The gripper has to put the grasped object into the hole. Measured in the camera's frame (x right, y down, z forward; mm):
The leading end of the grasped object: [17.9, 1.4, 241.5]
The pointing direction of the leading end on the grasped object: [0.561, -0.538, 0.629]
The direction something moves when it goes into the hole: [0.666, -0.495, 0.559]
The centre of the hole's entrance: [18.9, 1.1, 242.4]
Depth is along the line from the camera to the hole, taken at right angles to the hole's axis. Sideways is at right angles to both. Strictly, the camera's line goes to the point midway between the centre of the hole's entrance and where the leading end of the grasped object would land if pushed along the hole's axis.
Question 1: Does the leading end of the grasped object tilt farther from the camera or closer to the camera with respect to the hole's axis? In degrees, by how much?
Farther, 4.9°
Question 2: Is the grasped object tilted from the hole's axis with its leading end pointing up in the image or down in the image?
Up
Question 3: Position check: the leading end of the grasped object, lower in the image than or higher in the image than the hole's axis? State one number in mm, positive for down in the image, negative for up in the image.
-0.4
